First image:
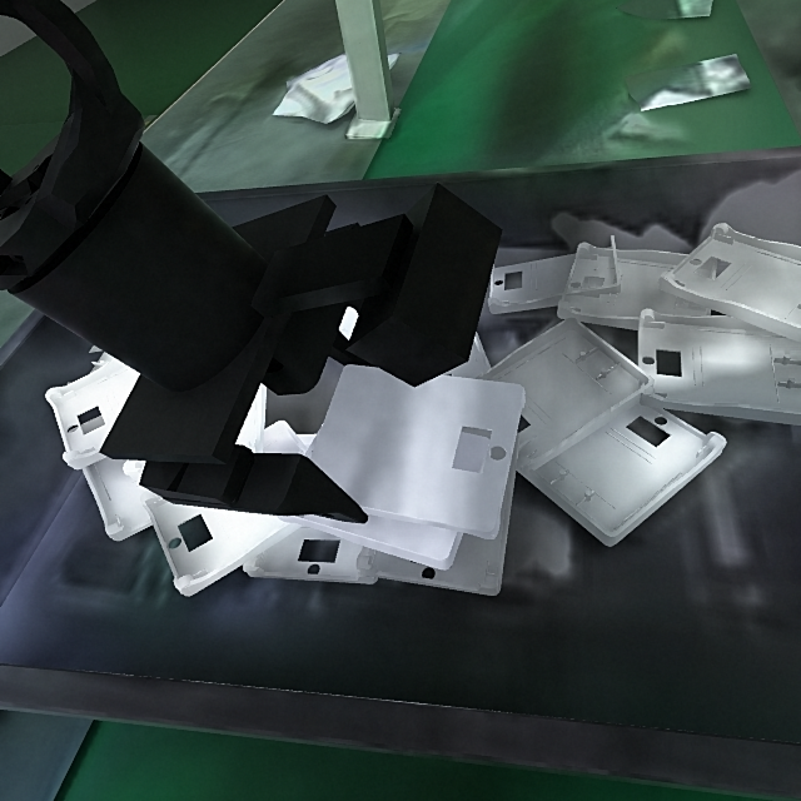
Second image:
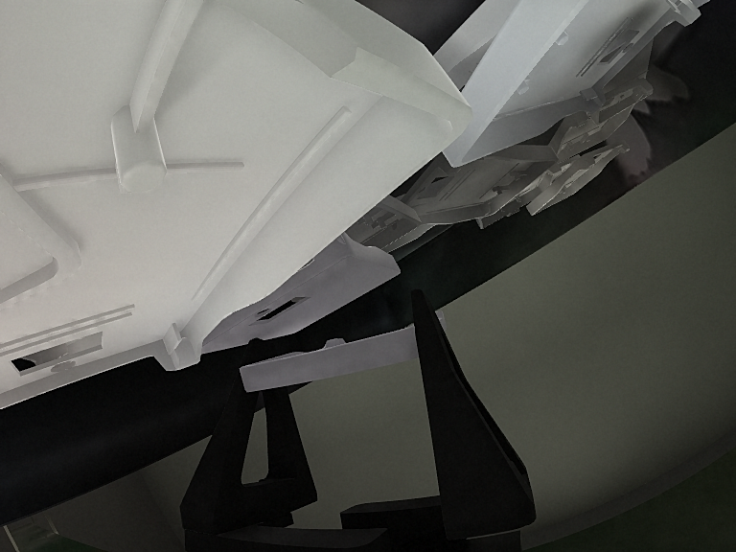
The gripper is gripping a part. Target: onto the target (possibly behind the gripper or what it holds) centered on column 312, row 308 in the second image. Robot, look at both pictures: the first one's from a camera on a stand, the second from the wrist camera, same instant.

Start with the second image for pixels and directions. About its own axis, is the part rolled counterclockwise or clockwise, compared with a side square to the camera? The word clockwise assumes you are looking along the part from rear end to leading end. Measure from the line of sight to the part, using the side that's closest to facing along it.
counterclockwise

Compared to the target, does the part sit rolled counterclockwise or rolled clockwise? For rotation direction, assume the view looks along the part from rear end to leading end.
counterclockwise

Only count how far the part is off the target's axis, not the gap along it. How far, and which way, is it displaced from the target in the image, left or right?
11.5 mm right

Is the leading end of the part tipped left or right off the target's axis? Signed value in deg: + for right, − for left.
+13

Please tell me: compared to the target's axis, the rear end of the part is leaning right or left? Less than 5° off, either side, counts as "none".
left

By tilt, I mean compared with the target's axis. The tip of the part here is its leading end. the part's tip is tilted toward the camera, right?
yes

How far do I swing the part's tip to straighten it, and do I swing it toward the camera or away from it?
4°, away from the camera

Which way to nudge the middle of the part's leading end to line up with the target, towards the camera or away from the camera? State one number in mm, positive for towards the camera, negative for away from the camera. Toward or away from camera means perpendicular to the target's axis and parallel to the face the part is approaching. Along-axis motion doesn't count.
+13.5

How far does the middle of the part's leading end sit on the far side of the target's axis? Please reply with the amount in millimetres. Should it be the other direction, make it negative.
+13.5

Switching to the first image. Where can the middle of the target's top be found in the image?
(383, 473)

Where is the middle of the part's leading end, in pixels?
(415, 448)

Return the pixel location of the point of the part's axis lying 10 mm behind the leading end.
(410, 438)

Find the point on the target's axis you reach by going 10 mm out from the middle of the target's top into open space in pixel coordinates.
(379, 460)

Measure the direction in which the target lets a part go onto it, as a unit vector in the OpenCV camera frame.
[0.15, 0.66, 0.74]

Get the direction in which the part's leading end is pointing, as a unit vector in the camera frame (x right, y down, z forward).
[0.24, 0.48, 0.84]

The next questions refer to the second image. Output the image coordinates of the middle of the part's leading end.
(357, 335)

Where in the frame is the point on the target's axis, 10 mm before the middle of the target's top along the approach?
(323, 330)

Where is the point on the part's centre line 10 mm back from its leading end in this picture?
(363, 357)

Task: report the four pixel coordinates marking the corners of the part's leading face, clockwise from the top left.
(234, 367), (329, 339), (443, 309), (412, 324)

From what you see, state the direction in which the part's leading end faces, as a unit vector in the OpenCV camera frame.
[-0.26, -0.96, 0.12]

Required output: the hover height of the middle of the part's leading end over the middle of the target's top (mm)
17.4 mm

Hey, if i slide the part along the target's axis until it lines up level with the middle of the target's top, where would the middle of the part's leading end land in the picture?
(338, 299)

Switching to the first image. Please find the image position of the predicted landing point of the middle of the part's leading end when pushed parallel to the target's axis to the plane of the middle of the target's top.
(420, 470)

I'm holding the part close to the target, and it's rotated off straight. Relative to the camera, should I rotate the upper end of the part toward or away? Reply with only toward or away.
away

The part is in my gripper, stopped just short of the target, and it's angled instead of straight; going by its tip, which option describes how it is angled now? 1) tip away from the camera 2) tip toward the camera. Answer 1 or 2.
1
